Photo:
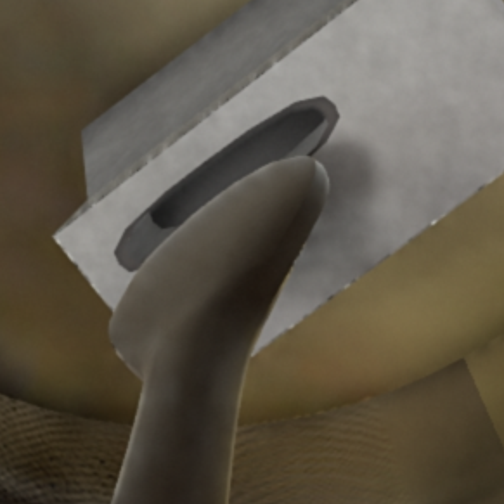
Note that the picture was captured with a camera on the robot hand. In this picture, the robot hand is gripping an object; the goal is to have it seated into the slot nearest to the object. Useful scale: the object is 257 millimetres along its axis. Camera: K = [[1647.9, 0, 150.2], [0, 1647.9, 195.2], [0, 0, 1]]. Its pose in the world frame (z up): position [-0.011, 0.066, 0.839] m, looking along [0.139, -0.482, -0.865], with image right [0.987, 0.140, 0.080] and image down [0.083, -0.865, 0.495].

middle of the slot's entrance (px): (224, 185)
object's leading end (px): (228, 203)
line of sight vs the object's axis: 15 deg
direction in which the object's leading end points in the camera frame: [0.10, -0.24, 0.97]
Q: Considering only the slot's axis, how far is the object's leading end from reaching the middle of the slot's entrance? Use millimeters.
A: Unclear from nearly end-on: roughly 0 to 27 mm. A side view would settle it.
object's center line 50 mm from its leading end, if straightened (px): (191, 275)
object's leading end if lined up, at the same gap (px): (222, 190)
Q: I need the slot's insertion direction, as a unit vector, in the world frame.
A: [0.26, -0.29, -0.92]
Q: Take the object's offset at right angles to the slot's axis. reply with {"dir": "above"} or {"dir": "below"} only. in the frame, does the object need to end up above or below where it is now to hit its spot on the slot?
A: {"dir": "above"}
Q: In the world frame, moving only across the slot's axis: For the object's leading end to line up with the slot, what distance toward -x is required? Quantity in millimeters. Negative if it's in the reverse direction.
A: 1.2
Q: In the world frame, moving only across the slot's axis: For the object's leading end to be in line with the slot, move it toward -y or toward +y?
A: +y
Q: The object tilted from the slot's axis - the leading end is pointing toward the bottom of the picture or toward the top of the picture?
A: up
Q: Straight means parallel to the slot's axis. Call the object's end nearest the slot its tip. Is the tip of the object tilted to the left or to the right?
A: The tip is tilted to the left.
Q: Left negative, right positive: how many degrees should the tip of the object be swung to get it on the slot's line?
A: 2°
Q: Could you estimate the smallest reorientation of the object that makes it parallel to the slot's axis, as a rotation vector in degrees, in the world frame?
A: [-3, -3, 0]
